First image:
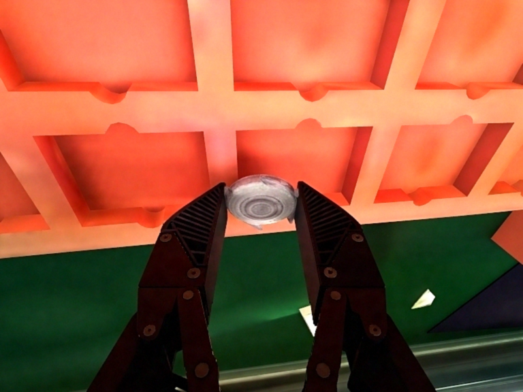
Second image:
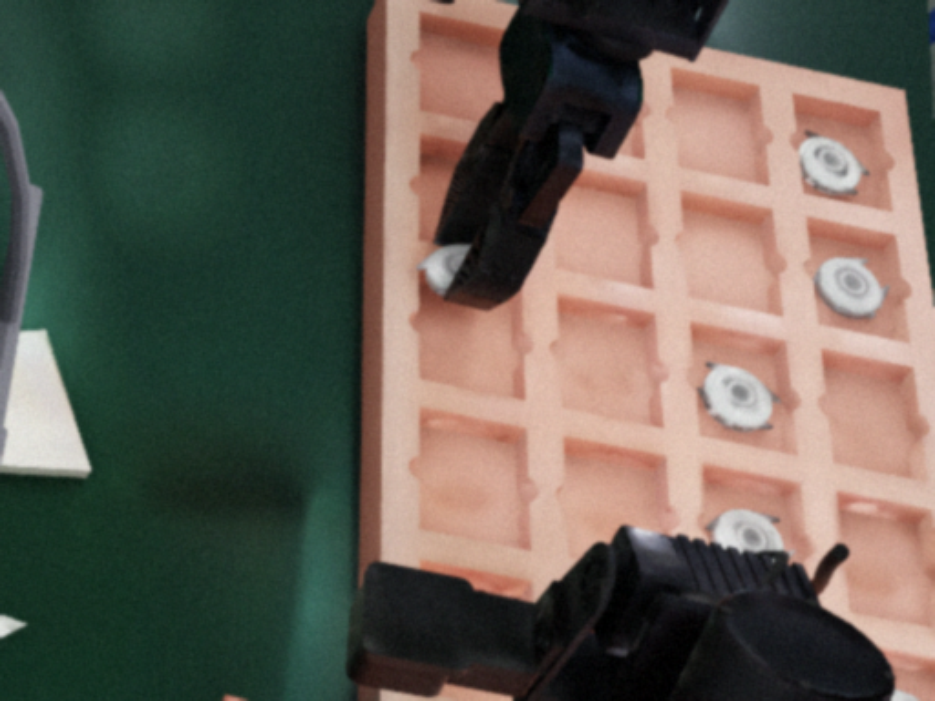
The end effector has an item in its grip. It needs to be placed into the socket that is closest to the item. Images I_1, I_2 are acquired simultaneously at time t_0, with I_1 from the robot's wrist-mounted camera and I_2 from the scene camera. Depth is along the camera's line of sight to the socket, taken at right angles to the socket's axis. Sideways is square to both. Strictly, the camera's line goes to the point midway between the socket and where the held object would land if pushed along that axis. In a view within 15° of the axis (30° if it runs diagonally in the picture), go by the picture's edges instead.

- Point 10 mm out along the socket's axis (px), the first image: (305, 181)
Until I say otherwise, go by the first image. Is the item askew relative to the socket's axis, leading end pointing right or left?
Right
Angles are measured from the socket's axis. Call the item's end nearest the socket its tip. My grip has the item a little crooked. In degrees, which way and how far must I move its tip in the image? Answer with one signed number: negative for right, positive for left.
14.1°
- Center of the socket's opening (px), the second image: (471, 331)
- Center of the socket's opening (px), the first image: (301, 172)
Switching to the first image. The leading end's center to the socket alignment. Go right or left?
Right
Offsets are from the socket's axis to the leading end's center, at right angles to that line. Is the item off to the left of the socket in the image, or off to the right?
It's off to the left.
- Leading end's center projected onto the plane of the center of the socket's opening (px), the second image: (456, 290)
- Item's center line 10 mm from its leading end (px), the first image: (261, 209)
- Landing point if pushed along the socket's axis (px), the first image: (258, 186)
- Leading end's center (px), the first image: (261, 195)
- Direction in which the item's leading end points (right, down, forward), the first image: [0.00, -0.79, 0.61]
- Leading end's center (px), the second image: (463, 279)
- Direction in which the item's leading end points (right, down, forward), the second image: [-0.10, 0.73, 0.67]
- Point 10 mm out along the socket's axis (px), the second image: (478, 320)
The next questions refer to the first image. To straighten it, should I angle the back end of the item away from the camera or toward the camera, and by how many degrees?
Toward the camera, 11.1 degrees
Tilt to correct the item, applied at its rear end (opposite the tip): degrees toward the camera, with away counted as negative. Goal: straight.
11.1°
